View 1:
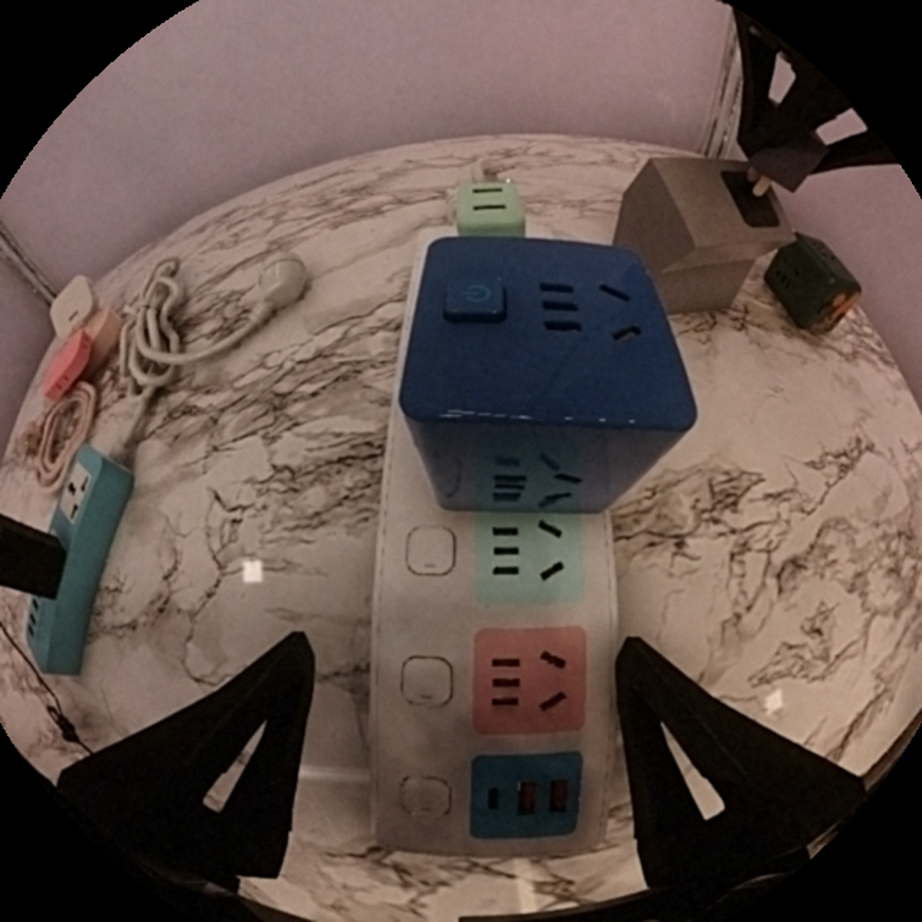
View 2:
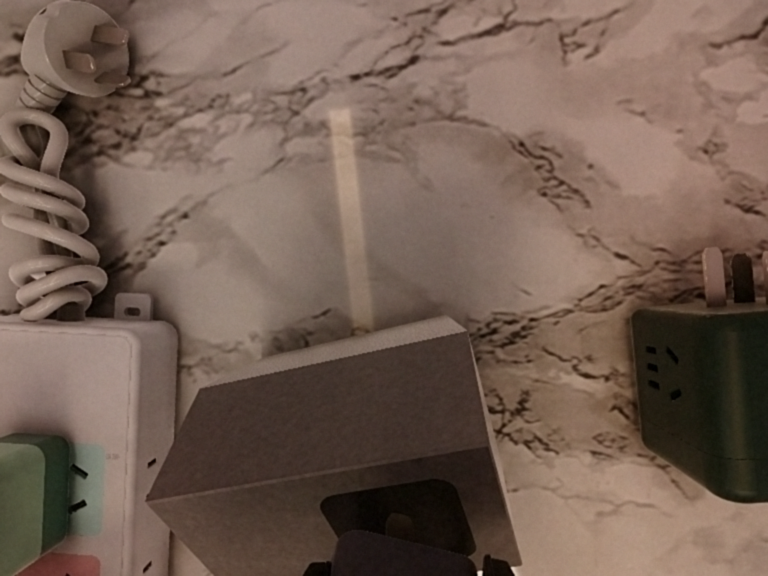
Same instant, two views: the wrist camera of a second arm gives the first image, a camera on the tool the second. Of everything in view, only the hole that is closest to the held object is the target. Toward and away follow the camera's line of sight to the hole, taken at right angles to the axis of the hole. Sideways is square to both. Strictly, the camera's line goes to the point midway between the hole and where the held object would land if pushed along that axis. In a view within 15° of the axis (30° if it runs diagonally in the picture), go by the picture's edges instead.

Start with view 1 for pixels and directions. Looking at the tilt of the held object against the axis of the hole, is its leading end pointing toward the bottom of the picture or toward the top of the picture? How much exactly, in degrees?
down, 14.2 degrees

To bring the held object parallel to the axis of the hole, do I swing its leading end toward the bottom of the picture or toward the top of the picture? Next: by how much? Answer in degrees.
up, 14.2 degrees

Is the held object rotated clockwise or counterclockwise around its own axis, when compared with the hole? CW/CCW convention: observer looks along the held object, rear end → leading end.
clockwise

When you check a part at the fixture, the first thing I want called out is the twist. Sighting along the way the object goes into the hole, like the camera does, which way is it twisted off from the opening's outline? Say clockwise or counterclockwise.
clockwise

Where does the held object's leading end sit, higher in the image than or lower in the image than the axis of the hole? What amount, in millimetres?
higher, 5 mm

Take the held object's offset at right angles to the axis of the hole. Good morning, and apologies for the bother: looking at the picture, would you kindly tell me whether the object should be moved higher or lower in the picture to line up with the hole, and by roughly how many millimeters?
Lower, by 5 mm

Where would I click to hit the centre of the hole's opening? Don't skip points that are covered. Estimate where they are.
(751, 198)

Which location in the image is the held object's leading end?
(752, 187)

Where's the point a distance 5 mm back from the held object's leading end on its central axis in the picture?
(756, 180)

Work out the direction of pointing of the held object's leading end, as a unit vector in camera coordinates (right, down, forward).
[0.04, 0.16, 0.99]

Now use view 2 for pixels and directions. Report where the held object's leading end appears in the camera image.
(392, 538)

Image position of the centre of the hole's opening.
(400, 528)

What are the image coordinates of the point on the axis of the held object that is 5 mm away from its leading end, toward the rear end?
(392, 556)

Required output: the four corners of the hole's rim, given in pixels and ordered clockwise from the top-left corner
(313, 498), (451, 475), (480, 556), (359, 572)

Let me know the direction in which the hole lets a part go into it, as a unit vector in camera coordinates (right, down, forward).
[0.02, -0.54, 0.84]

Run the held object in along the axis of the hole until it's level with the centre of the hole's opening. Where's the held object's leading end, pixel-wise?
(392, 518)

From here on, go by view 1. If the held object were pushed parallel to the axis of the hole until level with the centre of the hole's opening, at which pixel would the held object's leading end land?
(747, 190)
